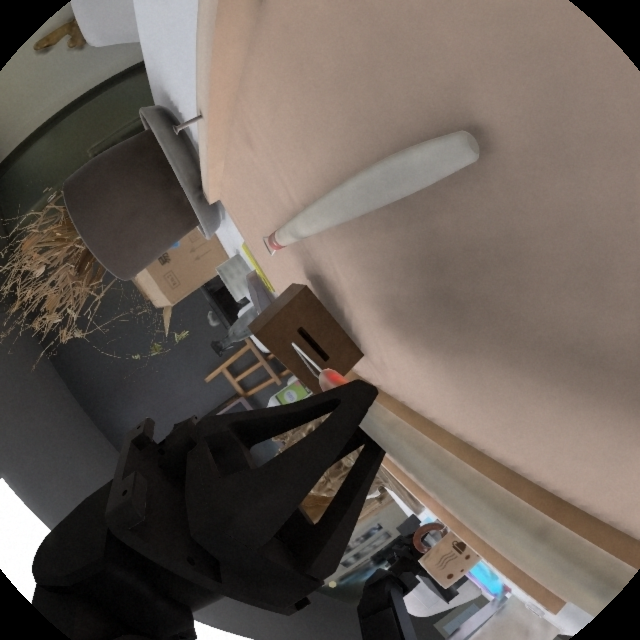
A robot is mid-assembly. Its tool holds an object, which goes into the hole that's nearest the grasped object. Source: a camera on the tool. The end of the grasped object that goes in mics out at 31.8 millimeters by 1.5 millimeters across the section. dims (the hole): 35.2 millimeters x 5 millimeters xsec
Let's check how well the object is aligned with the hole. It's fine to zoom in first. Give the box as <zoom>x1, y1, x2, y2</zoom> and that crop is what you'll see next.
<zoom>250, 280, 360, 390</zoom>
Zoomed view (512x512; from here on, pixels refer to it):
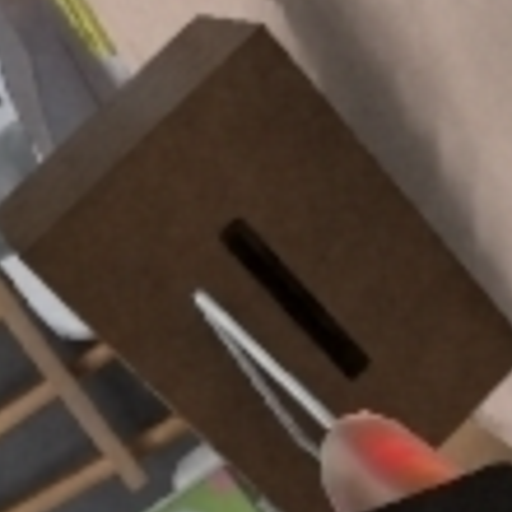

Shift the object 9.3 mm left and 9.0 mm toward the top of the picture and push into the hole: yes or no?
No. That move goes the wrong way. Twist the object 8° counterclockwise, as seen from its back end. Shift the object 9.3 mm right and 9.0 mm toward the top of the picture. Then slide it straight in.

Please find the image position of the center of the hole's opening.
[297, 301]

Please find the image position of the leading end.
[244, 363]

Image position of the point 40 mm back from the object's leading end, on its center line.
[343, 450]

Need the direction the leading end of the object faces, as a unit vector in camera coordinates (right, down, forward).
[-0.37, -0.16, 0.91]

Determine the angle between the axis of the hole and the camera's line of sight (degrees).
26°

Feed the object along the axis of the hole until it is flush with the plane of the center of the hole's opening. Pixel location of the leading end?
[243, 361]

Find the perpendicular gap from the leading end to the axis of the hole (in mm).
12.9 mm
